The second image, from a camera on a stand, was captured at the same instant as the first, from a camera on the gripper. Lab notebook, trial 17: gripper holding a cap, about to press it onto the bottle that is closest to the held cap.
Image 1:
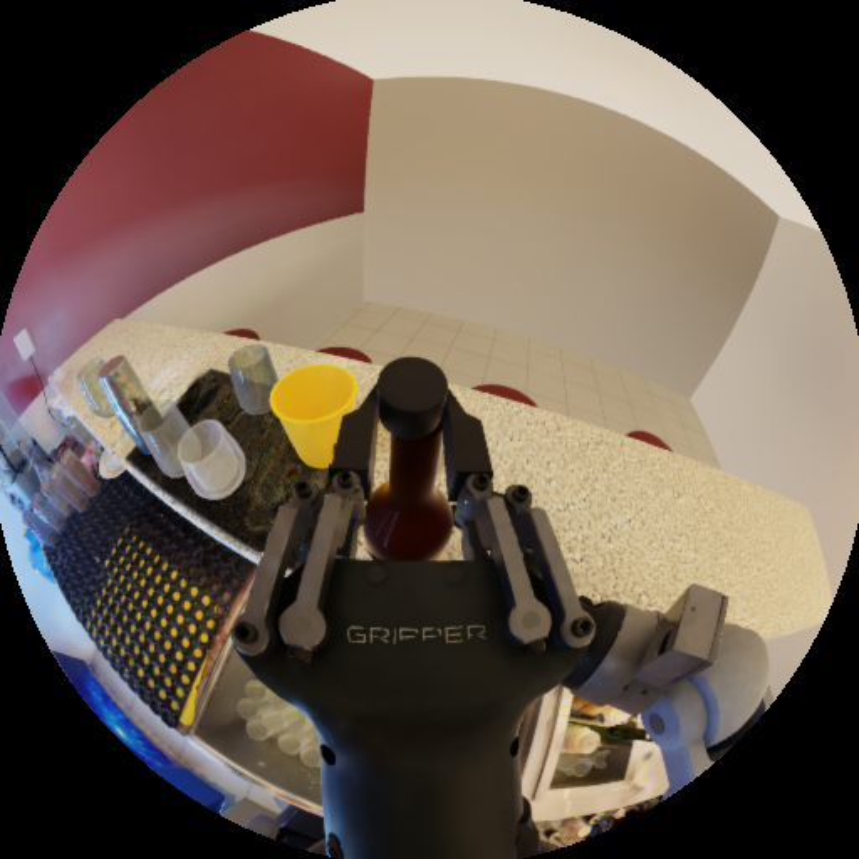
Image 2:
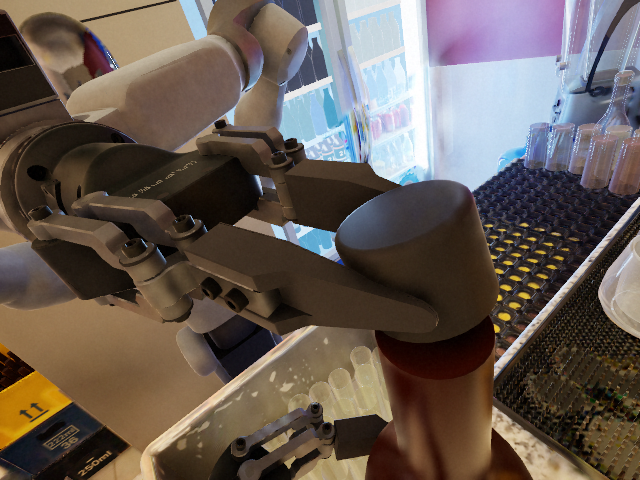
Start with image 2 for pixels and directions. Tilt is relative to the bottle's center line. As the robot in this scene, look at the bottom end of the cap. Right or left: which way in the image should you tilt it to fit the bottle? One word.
left
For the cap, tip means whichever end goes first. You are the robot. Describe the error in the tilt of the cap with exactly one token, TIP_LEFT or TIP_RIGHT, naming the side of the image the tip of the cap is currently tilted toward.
TIP_RIGHT
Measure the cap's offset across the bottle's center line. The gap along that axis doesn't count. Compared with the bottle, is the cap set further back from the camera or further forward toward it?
Further back
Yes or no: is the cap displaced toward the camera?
No
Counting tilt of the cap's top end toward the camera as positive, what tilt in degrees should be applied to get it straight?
5.6°
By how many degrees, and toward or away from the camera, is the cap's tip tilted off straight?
5.6 degrees, toward the camera.
